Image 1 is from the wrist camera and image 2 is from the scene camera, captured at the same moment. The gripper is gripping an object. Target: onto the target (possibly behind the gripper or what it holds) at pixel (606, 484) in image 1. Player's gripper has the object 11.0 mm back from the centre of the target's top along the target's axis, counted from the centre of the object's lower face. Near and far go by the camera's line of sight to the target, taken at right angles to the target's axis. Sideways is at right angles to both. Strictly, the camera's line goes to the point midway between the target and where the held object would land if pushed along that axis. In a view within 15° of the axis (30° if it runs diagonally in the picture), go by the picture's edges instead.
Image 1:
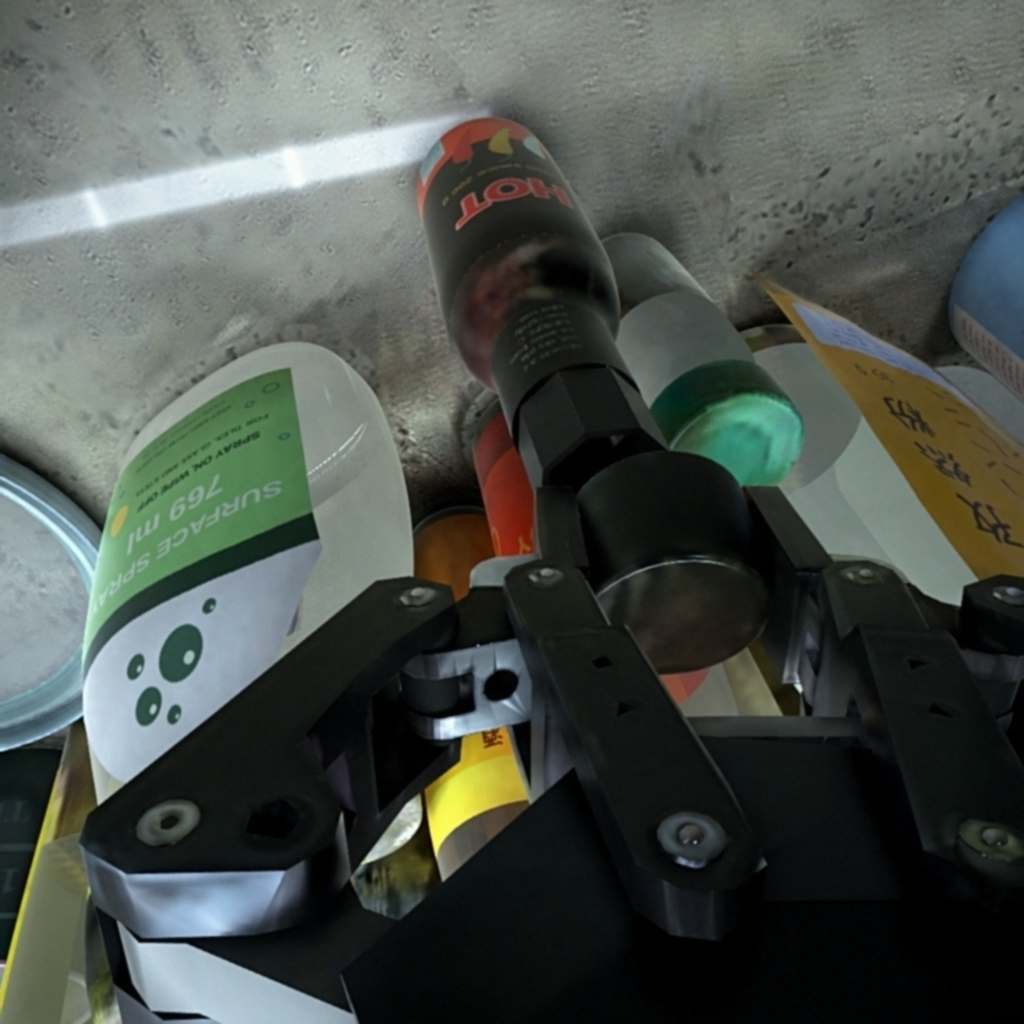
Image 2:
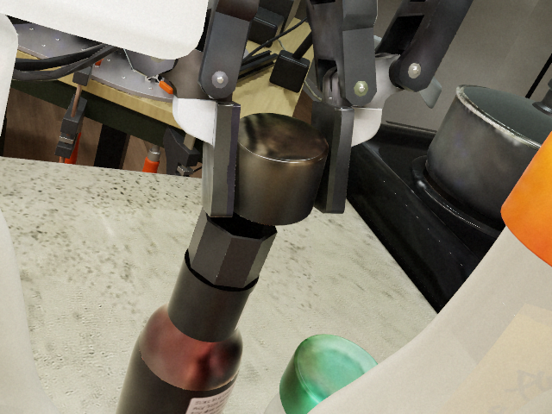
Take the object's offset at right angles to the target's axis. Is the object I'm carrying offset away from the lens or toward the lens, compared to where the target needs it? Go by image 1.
It's offset away from the lens.
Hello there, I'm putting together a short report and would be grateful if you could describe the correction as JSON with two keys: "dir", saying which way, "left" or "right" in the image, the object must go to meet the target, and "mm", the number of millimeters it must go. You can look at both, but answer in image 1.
{"dir": "left", "mm": 6.0}
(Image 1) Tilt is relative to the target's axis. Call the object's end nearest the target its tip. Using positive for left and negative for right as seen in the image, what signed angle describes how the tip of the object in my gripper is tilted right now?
-10°
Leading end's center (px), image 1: [655, 517]
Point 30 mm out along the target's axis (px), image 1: [653, 591]
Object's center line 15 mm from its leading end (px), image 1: [667, 575]
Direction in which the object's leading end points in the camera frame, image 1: [-0.03, -0.70, 0.72]
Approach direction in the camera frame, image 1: [-0.19, -0.65, 0.73]
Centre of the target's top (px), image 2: [240, 217]
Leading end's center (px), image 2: [267, 196]
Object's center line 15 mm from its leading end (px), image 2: [275, 161]
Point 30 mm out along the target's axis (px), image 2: [267, 146]
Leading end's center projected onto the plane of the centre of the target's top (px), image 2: [257, 220]
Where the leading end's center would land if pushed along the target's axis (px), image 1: [638, 481]
